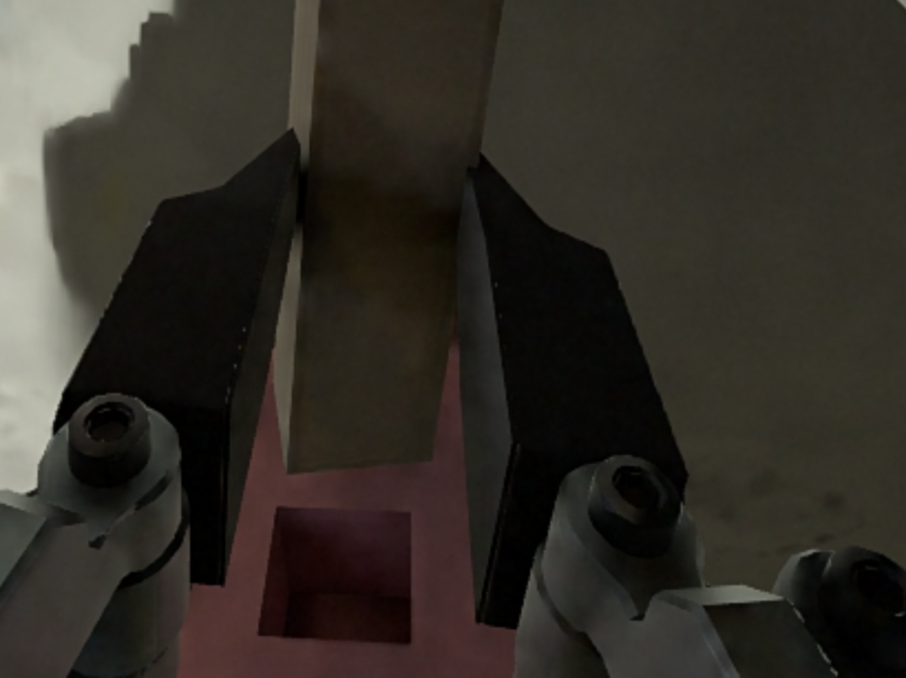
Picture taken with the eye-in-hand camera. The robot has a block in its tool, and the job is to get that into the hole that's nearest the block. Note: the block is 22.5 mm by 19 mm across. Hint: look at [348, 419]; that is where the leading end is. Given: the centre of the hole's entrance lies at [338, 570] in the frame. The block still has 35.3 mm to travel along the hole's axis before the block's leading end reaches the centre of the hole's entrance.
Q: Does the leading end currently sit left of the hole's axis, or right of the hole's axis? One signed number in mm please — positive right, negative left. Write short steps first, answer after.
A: Leading end at [348, 419], hole at [338, 570]
Gap along the axis ≈ 35.3 mm
Pushed straight in, it lands at [358, 550]
Its miss has a component of 21.4 px right
Scale that way ≈ 5.61 px/mm
Offset = 21.4 / 5.61 = 3.8 mm
Final answer: 3.8
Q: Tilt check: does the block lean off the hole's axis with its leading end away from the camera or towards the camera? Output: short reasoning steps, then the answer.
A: If it were straight, the block would be seen about 37° from end-on
It's seen about 44° from end-on
Its rear end leans 44 - 37 = 7° away from the camera, so its leading end points towards the camera
Final answer: towards
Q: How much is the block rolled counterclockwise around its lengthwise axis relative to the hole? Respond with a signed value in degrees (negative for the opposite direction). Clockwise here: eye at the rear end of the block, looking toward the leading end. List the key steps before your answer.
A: Across its leading end, its midline runs from [278, 424] to [416, 413]
Matched to the hole, that would run from [279, 410] to [418, 427]
So it's rolled about 14° counterclockwise
Final answer: 14
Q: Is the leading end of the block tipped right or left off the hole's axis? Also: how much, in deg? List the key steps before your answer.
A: Leading end at [348, 419]
50 mm back along its center line: [377, 141]
If it were straight, that would be at [329, 164]
The difference has a component of 51.6 px right
At about 7.4 px/mm, that's 51.6 / 7.4 = 7.0 mm
Its rear end leans asin(7.0 / 50) = 8° that way, so its leading end points left
Final answer: left, 8°
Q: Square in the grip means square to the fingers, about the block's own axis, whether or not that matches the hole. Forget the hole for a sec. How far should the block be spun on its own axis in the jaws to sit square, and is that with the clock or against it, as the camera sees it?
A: 15 degrees with the clock
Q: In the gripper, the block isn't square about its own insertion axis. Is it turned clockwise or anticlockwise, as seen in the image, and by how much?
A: anticlockwise, 15°
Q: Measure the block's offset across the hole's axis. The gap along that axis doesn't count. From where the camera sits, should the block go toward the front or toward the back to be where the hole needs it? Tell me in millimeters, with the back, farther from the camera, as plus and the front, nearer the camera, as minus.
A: -3.0 mm
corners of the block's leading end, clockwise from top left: [272, 379], [401, 370], [432, 462], [285, 476]
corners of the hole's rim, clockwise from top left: [276, 506], [411, 511], [411, 644], [256, 636]
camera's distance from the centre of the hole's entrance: 17.0 cm
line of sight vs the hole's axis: 29°
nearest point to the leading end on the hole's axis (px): [326, 438]
